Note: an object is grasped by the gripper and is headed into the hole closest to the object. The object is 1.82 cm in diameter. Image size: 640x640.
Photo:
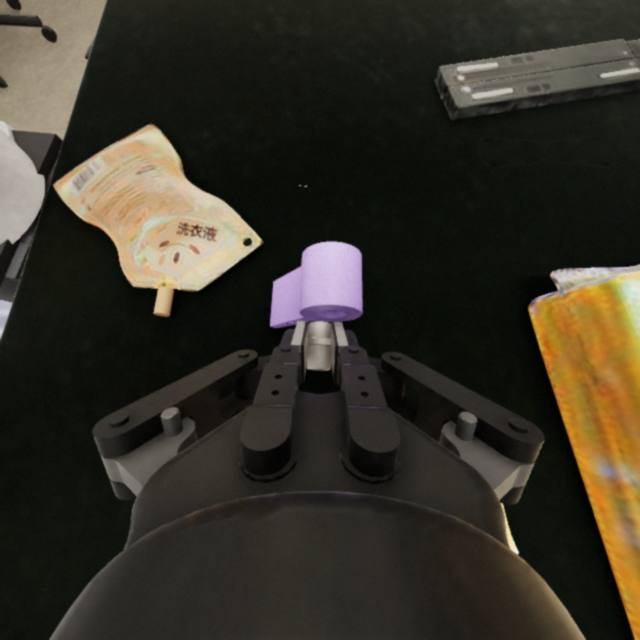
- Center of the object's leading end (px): (320, 323)
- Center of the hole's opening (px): (330, 314)
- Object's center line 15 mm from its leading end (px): (319, 346)
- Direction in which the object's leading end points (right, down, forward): [0.03, -0.96, 0.26]
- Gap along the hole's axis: 6.2 mm
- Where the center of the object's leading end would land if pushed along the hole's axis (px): (320, 314)
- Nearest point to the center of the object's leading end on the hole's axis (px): (330, 323)

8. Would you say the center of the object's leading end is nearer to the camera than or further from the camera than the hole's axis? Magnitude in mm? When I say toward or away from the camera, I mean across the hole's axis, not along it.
Can't tell exactly from this view: probably between 2.0 mm nearer and 9.0 mm further. I'd look again from closer, or from another side.

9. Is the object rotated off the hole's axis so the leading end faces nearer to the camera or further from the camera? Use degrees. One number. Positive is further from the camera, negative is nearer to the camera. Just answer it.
1

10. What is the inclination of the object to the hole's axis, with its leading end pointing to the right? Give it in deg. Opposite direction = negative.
0
